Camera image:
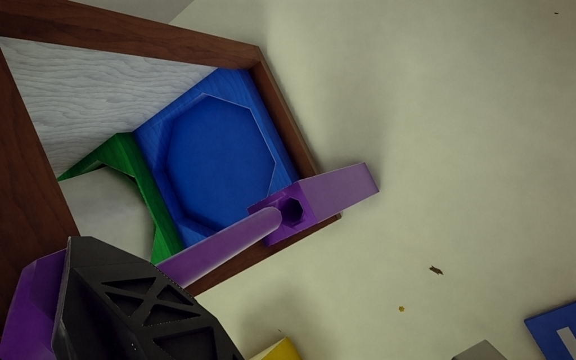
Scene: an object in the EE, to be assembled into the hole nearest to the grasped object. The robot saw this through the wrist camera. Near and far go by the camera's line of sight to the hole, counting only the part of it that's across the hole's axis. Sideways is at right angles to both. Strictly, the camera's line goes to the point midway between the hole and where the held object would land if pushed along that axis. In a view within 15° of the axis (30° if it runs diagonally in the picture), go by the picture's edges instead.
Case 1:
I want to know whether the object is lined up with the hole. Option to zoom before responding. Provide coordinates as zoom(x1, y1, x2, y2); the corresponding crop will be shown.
zoom(230, 150, 340, 260)
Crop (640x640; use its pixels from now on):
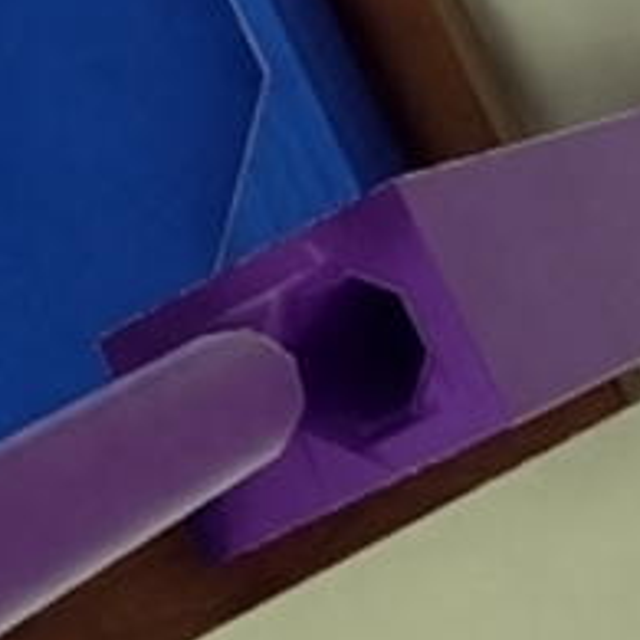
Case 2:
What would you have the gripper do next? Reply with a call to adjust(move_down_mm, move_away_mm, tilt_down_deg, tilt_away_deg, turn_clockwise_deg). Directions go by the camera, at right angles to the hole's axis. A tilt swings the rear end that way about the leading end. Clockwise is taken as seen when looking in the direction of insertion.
adjust(0.3, 0.4, -4, 2, 0)
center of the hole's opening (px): (346, 354)
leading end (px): (258, 384)
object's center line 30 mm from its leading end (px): (48, 506)
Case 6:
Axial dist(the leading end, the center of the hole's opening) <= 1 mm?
no
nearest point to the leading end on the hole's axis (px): (255, 391)
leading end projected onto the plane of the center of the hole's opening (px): (350, 348)
